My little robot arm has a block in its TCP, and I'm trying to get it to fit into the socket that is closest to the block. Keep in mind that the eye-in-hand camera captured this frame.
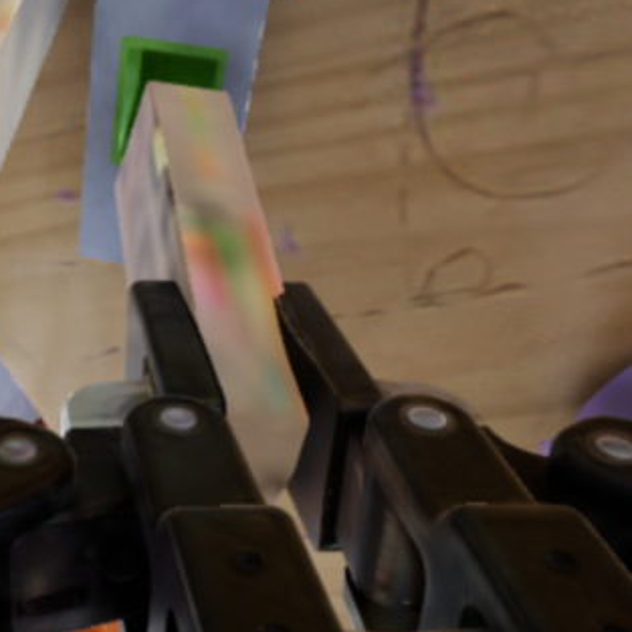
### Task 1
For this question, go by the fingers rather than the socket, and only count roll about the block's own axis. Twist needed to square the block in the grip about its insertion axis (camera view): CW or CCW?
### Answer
CCW

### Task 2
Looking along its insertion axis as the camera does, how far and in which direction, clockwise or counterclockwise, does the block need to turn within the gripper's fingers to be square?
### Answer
It needs to turn 9° counterclockwise in the fingers.

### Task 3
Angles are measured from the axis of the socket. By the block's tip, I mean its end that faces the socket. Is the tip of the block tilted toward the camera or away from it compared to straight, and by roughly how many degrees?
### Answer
Away from the camera, 5°

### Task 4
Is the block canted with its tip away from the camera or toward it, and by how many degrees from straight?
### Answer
Tip away from the camera, 5°

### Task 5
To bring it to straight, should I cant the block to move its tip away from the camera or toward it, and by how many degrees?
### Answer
Tip toward the camera, 5°

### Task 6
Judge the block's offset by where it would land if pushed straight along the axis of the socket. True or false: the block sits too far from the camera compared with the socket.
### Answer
True

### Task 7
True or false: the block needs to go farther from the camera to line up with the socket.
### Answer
False

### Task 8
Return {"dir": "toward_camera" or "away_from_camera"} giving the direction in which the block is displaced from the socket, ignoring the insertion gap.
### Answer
{"dir": "away_from_camera"}

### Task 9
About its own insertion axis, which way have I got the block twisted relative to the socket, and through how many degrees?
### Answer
Clockwise, through 10 degrees.

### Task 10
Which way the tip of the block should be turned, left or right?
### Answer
It should be turned to the right.

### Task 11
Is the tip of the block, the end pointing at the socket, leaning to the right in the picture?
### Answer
No

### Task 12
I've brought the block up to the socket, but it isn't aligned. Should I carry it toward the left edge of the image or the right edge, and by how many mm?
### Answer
The left edge, 2.0 mm

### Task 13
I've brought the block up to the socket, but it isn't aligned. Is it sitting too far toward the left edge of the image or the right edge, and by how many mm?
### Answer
The right edge, 2.0 mm

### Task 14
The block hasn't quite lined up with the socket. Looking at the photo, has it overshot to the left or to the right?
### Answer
It has overshot to the right.
